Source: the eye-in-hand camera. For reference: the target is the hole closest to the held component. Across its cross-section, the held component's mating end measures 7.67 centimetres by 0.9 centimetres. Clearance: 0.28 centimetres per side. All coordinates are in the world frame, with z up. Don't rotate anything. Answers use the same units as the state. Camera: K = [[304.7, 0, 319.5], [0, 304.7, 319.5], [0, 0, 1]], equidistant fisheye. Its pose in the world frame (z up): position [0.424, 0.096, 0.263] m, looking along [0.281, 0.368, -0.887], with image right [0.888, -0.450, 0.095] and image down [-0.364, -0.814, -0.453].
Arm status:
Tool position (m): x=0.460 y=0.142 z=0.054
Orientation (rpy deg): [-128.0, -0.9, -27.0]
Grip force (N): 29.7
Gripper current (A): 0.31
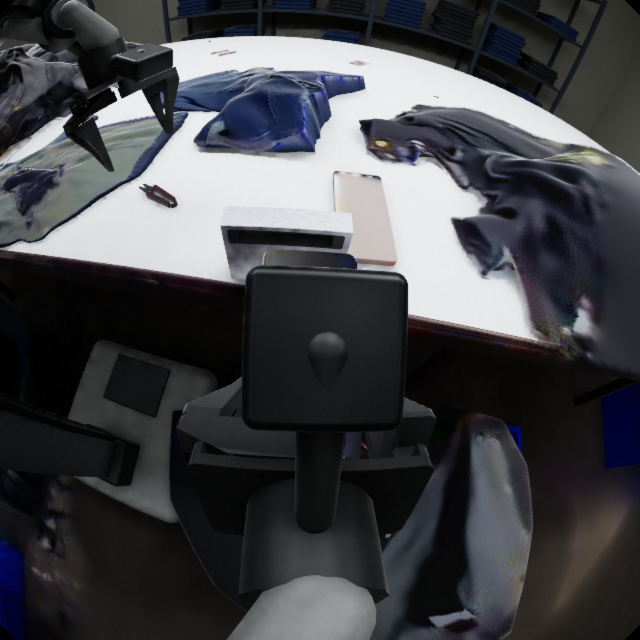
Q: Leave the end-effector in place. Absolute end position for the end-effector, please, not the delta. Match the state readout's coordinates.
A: x=0.460 y=0.142 z=0.054
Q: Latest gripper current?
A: 0.31 A
